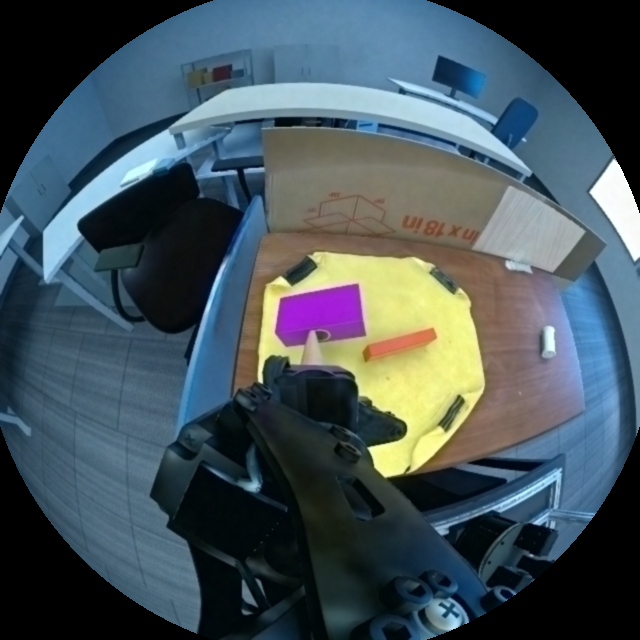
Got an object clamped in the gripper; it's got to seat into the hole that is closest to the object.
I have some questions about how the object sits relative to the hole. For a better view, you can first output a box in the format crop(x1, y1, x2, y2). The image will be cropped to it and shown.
crop(270, 290, 370, 390)
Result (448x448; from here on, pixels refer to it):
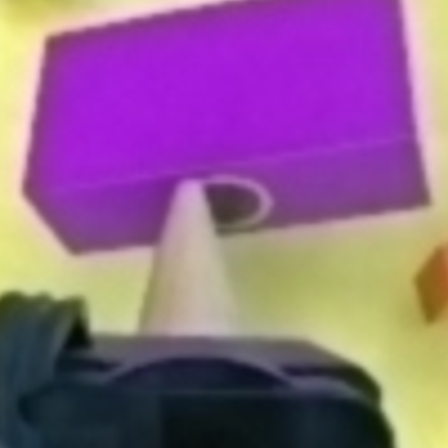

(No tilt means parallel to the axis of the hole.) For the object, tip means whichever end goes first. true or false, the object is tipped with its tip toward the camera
true

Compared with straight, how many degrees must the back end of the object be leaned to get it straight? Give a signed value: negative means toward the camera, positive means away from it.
-9°

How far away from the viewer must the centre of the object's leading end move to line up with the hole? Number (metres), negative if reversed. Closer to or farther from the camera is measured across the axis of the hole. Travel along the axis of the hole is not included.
+0.008

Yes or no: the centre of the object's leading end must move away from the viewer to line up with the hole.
Yes
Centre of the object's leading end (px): [189, 180]
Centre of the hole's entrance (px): [224, 203]
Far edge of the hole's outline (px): [223, 223]
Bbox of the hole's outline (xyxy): [186, 182, 262, 223]
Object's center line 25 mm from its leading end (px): [185, 308]
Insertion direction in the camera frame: [0.01, -0.81, 0.59]
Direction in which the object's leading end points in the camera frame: [0.02, -0.89, 0.46]
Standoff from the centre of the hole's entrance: 0.000 m
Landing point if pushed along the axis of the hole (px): [189, 179]
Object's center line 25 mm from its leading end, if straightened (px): [185, 300]
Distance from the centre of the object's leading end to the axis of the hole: 0.010 m
